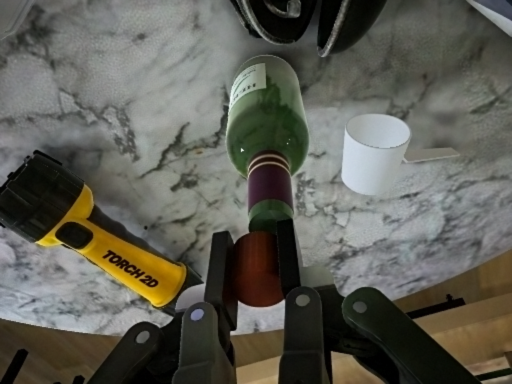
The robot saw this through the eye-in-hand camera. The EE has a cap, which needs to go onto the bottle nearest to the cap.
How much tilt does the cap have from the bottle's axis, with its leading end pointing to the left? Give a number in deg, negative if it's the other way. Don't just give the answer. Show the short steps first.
Leading end at [259, 250]
20 mm back along its center line: [260, 286]
If it were straight, that would be at [260, 286]
The difference has a component of 0.1 px to the right
At about 2.5 px/mm, that's 0.1 / 2.5 = 0.0 mm
Its rear end leans asin(0.0 / 20) = 0° that way
=> 0
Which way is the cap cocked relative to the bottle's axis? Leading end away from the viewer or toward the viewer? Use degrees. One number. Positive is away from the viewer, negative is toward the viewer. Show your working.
Leading end at [259, 250]
20 mm back along its center line: [260, 286]
If it were straight, that would be at [260, 286]
The difference has a component of 0.4 px away from the viewer
At about 1.65 px/mm, that's 0.4 / 1.65 = 0.2 mm
Its rear end leans asin(0.2 / 20) = 1° that way, so its leading end points toward the viewer
=> -1
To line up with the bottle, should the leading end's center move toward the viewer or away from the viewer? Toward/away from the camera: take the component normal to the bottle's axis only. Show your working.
Leading end at [259, 250], bottle at [271, 228]
Gap along the axis ≈ 6.0 mm
Pushed straight on, it lands at [259, 241]
Its miss has a component of 12.8 px away from the viewer
Scale that way ≈ 1.65 px/mm
Offset = 12.8 / 1.65 = 7.8 mm
=> toward
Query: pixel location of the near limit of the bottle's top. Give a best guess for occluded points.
[271, 209]
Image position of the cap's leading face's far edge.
[260, 269]
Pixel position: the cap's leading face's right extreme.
[287, 250]
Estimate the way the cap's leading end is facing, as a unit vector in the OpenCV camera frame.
[0.00, -0.61, 0.80]
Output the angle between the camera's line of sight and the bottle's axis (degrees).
42°
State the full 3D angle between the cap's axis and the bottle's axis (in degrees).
1°
